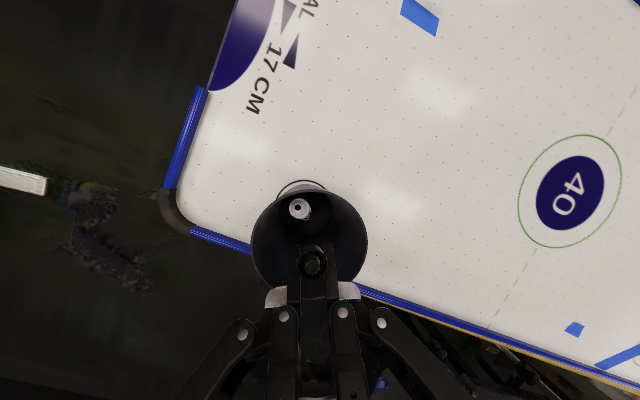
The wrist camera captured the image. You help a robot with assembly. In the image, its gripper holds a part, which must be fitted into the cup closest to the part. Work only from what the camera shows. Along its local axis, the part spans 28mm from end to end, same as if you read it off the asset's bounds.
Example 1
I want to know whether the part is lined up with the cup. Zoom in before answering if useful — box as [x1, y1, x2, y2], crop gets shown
[200, 150, 400, 350]
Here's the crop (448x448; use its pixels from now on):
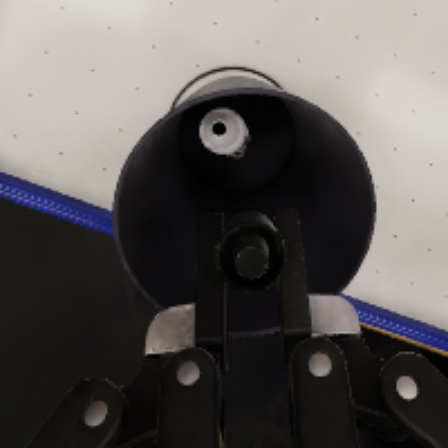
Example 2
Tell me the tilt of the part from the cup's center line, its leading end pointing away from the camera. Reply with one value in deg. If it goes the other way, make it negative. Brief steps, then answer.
If it were straight, the part would be seen about 26° from end-on
It's seen about 13° from end-on
Its rear end leans 26 - 13 = 13° closer to the camera, so its leading end points farther from the camera
Final answer: +13
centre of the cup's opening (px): (247, 219)
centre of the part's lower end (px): (249, 235)
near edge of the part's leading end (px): (246, 210)
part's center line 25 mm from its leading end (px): (251, 258)
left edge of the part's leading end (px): (223, 239)
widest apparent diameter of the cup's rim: 254 px
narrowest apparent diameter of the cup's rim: 236 px
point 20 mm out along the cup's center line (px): (251, 247)
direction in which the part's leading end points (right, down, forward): [-0.06, 0.03, 1.00]
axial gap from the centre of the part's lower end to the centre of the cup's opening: 10.7 mm
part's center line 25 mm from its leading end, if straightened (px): (255, 279)
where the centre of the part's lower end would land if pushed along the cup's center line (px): (247, 221)
